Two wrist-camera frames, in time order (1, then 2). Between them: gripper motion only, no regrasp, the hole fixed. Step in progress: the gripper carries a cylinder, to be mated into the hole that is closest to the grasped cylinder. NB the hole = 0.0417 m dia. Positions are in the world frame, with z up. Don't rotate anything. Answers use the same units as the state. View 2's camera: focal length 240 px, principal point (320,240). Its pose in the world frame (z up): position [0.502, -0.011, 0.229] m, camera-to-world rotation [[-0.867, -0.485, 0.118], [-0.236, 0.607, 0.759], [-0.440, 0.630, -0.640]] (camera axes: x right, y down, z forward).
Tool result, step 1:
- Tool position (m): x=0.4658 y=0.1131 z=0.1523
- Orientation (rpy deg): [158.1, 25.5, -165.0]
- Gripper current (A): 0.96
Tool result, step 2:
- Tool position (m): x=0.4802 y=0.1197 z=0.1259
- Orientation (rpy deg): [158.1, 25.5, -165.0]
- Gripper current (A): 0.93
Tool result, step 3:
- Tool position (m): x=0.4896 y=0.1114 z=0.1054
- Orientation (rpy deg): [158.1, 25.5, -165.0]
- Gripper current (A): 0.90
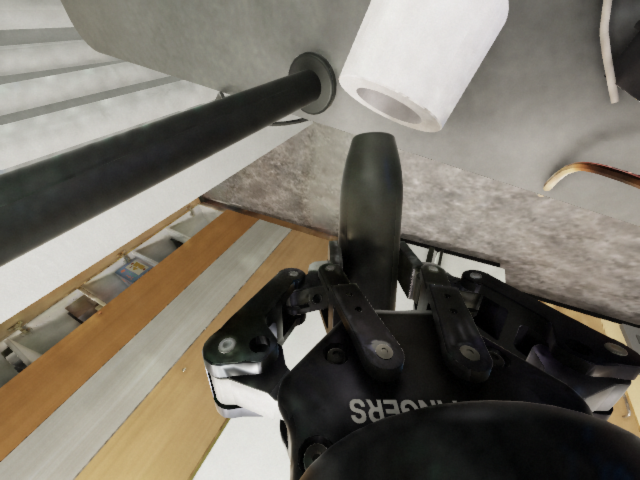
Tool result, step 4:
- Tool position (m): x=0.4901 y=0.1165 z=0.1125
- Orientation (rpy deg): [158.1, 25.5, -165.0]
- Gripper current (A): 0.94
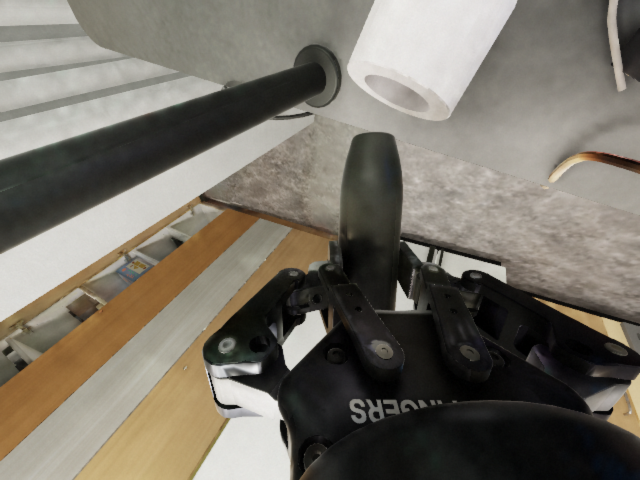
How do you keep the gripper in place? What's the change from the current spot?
x=0.0000 y=0.0000 z=0.0000
